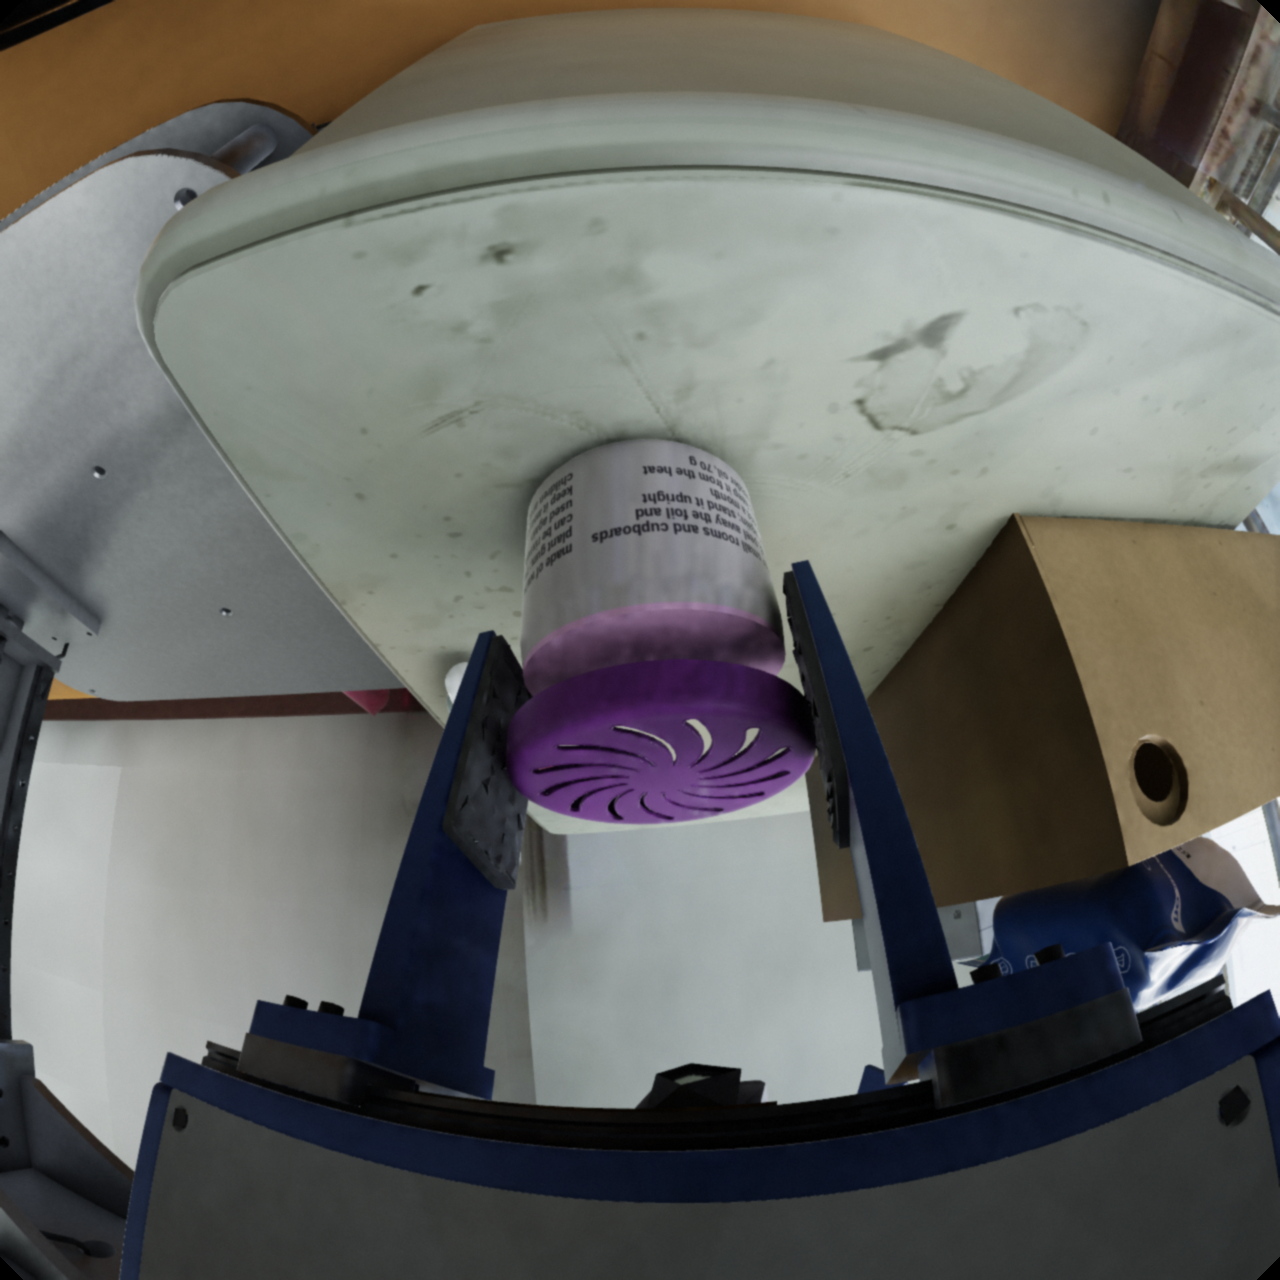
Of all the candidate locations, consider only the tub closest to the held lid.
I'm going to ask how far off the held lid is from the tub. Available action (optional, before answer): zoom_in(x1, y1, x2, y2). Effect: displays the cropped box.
zoom_in(400, 470, 880, 950)
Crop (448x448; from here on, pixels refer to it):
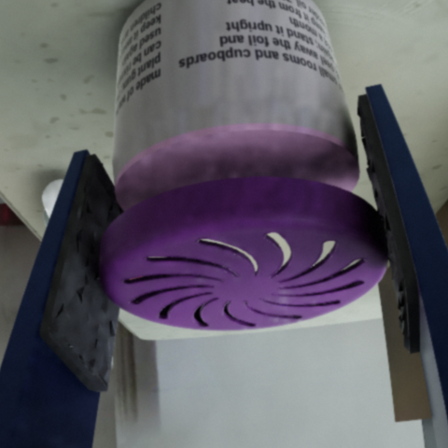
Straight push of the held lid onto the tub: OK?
No. Tilt the held lid's back end 7.3 degrees to the far side, pivoting on its leading end. Then slide it straight on.
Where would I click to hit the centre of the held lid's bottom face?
(243, 254)
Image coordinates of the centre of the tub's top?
(238, 192)
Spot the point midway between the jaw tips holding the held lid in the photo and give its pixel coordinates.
(235, 163)
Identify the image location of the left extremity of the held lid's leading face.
(104, 263)
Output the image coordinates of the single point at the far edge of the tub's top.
(242, 234)
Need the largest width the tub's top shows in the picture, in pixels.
243 px
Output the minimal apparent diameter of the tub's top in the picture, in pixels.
103 px
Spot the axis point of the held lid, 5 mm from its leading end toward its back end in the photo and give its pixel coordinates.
(244, 275)
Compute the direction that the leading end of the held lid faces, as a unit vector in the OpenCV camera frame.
[-0.05, -0.82, 0.57]
